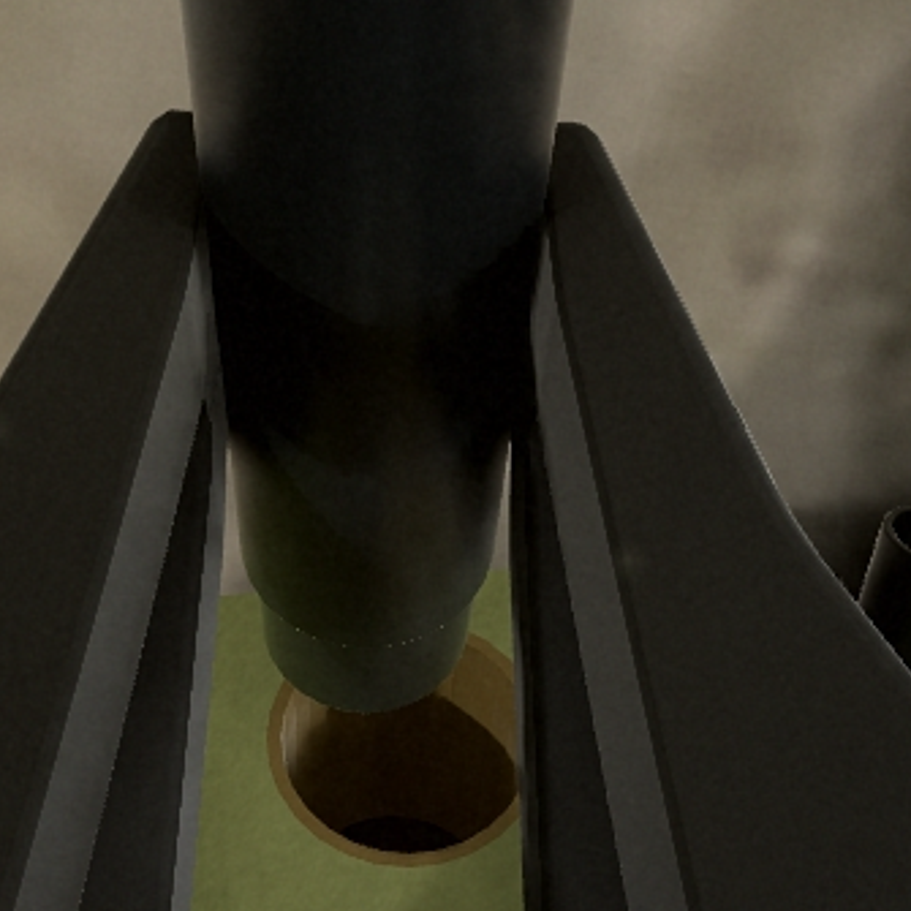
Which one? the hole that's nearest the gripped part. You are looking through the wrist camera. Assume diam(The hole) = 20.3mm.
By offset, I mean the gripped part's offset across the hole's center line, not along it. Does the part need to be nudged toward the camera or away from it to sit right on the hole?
Toward it
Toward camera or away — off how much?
1 mm away from the camera.
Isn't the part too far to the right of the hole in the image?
No
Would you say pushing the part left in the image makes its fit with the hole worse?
Yes
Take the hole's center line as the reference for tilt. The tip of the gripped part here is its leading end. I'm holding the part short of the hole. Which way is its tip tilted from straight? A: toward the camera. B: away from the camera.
B
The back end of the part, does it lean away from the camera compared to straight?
No
